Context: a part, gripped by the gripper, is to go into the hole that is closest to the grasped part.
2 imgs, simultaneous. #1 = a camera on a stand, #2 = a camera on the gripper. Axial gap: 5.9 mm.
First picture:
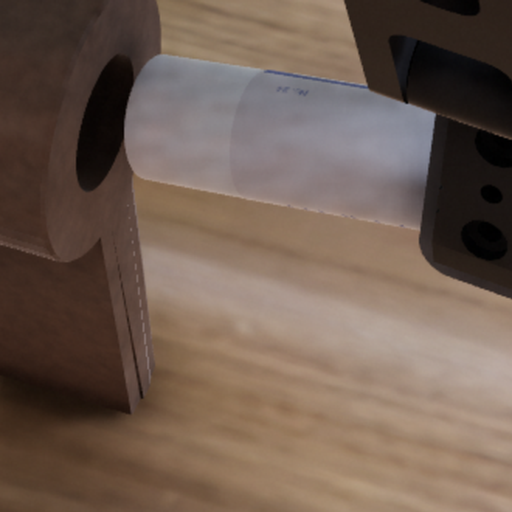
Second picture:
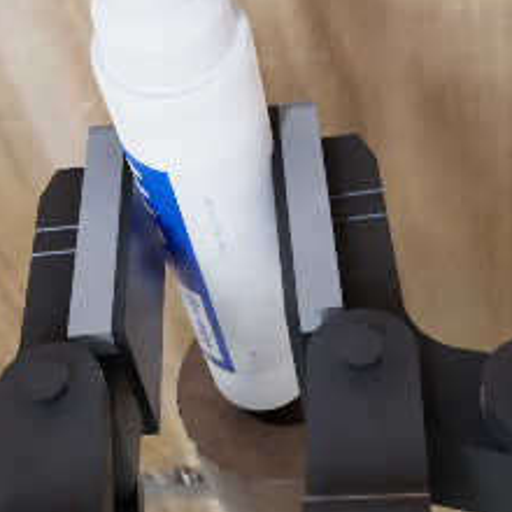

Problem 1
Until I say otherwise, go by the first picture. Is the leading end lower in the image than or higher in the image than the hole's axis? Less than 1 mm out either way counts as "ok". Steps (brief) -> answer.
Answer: Leading end at [153, 116], hole at [105, 122]
Gap along the axis ≈ 5.9 mm
Pushed straight in, it lands at [115, 106]
Its miss has a component of 18.9 px up in the image
Scale that way ≈ 6.98 px/mm
Offset = 18.9 / 6.98 = 2.7 mm
Final answer: higher
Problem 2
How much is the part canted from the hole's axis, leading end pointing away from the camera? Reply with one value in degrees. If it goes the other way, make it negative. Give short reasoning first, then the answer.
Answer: If it were straight, the part would be seen about 73° from end-on
It's seen about 63° from end-on
Its back end leans 73 - 63 = 10° toward the camera, so its leading end points away from the camera
Final answer: 10
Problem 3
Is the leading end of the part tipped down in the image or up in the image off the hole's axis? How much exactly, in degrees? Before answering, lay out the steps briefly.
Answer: Leading end at [153, 116]
30 mm back along its center line: [343, 149]
If it were straight, that would be at [349, 172]
The difference has a component of 20.5 px up in the image
At about 7.11 px/mm, that's 20.5 / 7.11 = 2.9 mm
Its back end leans asin(2.9 / 30) = 6° that way, so its leading end points down in the image
Final answer: down, 6°
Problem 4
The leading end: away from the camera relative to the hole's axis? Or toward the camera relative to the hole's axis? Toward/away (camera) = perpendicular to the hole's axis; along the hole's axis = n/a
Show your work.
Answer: The first picture: leading end at [153, 116], hole at [105, 122]
The second picture: leading end at [262, 362], hole at [288, 375]
Let g be the gap along the axis, d the offset away from the first picture's camera, and s the offset downward in the first picture
s ≈ -2.7 mm
In the first picture it looks 6.4 mm out along the axis: 0.95 g + 0.31 d = 6.4
In the second picture it looks -3.7 mm across the axis (right is positive): -0.61 d + 0.79 s = -3.7
Solving: g = 5.9 mm, d = 2.6 mm
Final answer: away
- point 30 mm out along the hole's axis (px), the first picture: [301, 178]
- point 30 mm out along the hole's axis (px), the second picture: [257, 276]
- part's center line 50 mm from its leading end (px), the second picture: [223, 226]
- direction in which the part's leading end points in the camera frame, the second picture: [0.12, 0.54, 0.83]
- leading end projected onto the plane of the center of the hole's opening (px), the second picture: [268, 379]
